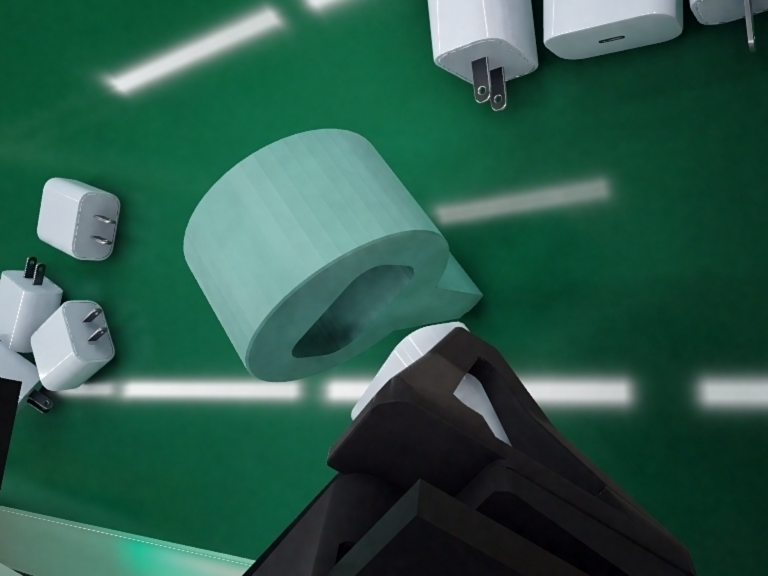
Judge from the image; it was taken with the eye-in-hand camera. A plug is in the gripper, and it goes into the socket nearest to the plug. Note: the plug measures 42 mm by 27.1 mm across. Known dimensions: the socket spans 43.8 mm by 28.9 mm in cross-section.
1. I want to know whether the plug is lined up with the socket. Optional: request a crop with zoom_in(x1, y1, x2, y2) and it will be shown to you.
zoom_in(230, 190, 490, 450)
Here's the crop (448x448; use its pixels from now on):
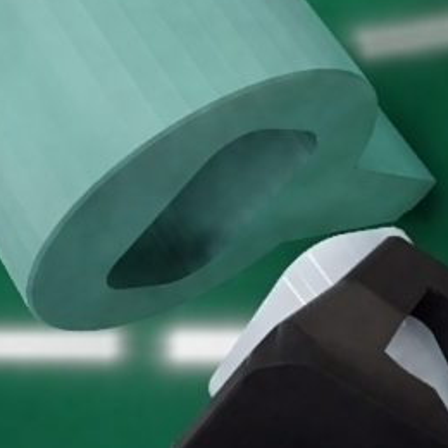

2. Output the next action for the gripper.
Tilt the plug's tail end 6° to the far side, pivoting on its leading end. Twist it 11° clockwise, as seen from its tail end. Move the plug 3.4 mm left. Then slide it straight in.
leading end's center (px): [303, 311]
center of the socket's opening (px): [212, 211]
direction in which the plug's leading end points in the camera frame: [-0.52, -0.70, 0.48]
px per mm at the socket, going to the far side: 2.1
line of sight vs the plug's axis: 68°

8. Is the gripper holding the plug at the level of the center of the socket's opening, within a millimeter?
no
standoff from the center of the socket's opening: 24.6 mm
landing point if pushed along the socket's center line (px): [227, 200]
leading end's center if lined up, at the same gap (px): [287, 323]
